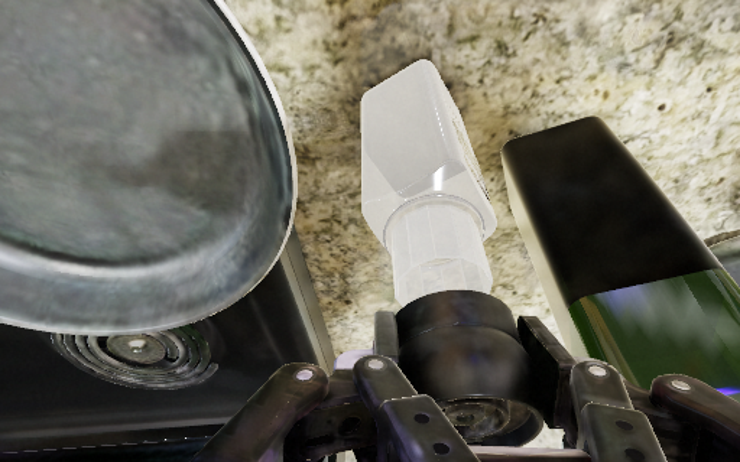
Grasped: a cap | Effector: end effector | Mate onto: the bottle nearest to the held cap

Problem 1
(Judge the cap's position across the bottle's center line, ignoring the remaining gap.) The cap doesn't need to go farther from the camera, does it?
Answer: Yes, it does.
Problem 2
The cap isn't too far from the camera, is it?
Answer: No, it isn't.
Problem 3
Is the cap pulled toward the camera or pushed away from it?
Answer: pulled
